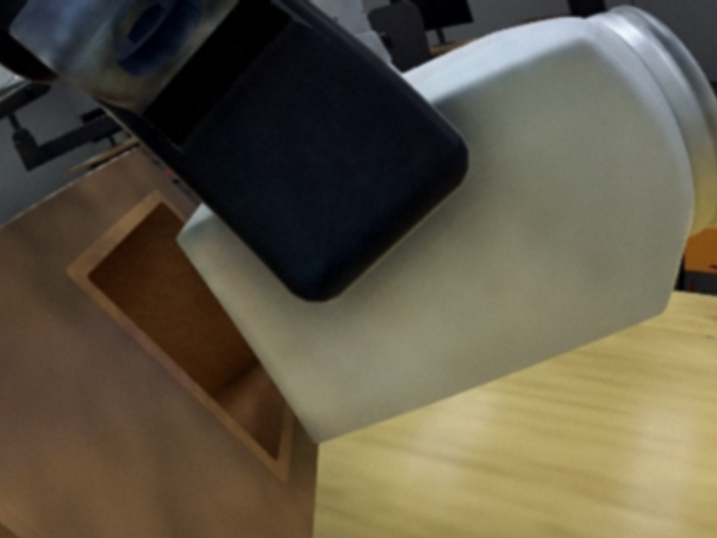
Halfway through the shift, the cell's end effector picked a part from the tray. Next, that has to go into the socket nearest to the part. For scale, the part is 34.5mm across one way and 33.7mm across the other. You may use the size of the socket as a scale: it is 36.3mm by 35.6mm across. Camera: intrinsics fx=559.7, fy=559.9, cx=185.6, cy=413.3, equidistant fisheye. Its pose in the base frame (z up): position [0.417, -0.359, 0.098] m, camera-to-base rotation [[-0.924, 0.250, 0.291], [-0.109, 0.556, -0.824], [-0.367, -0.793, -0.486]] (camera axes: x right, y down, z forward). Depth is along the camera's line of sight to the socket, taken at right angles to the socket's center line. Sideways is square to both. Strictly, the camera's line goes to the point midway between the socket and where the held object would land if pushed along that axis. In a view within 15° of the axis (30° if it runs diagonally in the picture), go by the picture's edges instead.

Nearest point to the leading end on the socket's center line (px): (257, 278)

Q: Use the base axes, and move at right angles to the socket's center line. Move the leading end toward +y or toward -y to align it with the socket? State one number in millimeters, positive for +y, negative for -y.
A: -1

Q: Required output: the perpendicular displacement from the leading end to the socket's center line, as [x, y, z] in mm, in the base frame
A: [0.9, -0.6, 2.3]
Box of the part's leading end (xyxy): [171, 168, 325, 448]

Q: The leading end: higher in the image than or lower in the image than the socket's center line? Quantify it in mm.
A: 3 mm lower

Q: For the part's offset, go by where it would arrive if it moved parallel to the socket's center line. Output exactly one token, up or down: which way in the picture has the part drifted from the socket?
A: down

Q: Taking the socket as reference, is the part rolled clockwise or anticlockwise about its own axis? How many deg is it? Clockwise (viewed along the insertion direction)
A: 1° anticlockwise

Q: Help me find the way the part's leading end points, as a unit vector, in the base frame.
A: [0.96, -0.16, -0.22]

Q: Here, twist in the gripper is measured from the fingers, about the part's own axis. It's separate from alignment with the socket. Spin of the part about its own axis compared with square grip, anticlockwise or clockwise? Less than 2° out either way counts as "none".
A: Anticlockwise

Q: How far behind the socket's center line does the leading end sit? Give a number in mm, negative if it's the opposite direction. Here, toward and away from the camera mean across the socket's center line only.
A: 0
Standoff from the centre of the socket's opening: 9 mm
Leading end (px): (268, 291)
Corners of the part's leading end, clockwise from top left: (226, 168), (325, 324), (314, 448), (171, 239)
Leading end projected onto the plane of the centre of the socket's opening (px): (223, 325)

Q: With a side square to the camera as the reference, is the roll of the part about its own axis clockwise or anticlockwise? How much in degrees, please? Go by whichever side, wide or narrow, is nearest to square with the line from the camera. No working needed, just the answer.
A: 20° anticlockwise

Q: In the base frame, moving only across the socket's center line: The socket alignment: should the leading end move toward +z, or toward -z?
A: +z
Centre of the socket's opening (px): (213, 313)
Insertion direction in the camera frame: [-0.68, 0.48, 0.55]
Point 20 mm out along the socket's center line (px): (313, 234)
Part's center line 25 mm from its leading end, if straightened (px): (404, 188)
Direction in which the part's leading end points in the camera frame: [-0.79, 0.33, 0.52]
